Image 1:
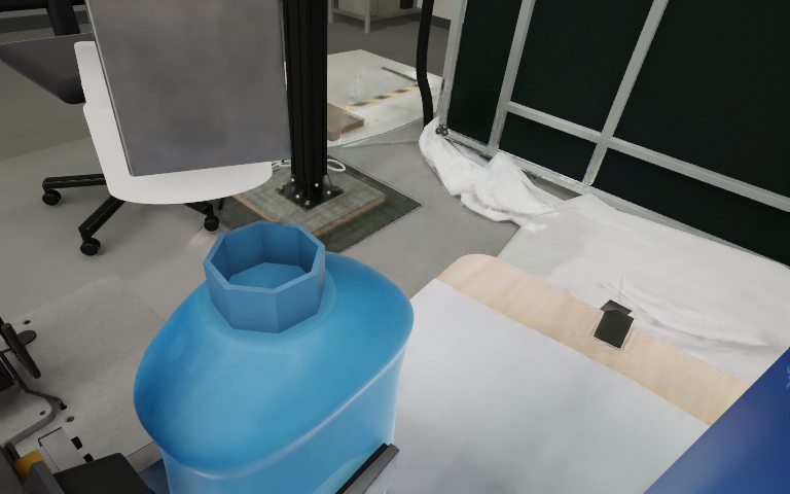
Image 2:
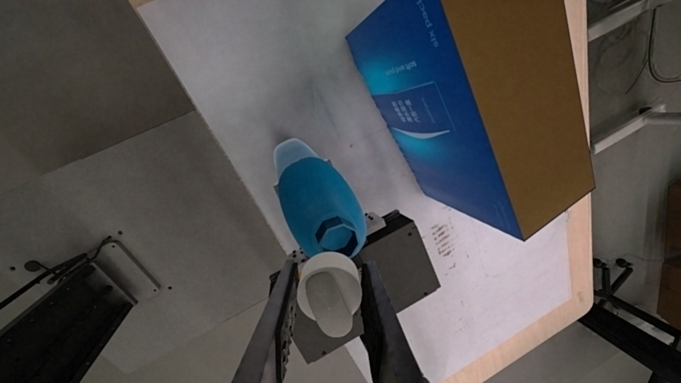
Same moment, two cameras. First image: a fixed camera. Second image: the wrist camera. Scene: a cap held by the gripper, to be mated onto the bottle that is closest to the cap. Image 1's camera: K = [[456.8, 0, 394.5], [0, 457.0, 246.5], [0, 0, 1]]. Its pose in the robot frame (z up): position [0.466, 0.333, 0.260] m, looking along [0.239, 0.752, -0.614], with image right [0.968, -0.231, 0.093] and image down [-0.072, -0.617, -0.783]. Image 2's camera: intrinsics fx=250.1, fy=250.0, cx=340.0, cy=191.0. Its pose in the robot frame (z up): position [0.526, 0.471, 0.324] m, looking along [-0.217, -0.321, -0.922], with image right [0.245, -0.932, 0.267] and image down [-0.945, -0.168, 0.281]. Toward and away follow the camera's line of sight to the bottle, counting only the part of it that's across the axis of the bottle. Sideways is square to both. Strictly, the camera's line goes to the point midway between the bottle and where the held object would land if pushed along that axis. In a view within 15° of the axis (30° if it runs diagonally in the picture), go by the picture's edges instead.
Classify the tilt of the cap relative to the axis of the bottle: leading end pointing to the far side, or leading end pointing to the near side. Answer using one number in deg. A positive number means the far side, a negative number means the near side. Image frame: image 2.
6

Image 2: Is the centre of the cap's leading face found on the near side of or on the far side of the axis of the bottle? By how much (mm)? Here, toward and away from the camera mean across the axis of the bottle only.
6.4 mm to the far side

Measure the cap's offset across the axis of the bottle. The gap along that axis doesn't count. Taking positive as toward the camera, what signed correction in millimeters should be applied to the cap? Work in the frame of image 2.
+6.4 mm

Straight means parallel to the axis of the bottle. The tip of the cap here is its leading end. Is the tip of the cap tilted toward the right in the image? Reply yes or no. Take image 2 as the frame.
yes

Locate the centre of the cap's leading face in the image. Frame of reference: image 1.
(194, 177)

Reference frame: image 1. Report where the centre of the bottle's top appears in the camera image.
(266, 253)

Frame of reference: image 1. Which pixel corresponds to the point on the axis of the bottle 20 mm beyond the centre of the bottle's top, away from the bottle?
(258, 175)

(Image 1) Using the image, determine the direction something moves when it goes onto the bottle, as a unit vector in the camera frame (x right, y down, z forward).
[-0.09, 0.78, 0.61]

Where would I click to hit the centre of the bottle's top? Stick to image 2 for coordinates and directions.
(340, 243)

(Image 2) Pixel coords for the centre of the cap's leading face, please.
(329, 277)

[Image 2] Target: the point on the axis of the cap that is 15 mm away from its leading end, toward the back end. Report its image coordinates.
(329, 295)

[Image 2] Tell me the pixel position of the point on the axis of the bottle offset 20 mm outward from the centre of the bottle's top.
(350, 261)

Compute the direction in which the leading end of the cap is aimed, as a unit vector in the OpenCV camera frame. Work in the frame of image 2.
[-0.04, -0.27, 0.96]

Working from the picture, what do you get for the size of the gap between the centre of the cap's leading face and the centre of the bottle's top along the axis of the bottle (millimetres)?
15.8

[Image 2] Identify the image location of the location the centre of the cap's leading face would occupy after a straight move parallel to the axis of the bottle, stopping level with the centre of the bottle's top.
(323, 261)

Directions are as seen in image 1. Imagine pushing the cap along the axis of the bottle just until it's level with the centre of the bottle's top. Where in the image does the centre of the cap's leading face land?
(206, 237)

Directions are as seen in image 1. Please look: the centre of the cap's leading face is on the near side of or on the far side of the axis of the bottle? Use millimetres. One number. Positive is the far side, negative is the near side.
8.8

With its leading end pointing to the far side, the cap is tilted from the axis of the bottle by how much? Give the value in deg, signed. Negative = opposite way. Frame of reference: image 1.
-13

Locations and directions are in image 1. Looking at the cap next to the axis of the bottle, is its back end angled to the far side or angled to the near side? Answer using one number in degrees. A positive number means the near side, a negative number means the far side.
-13
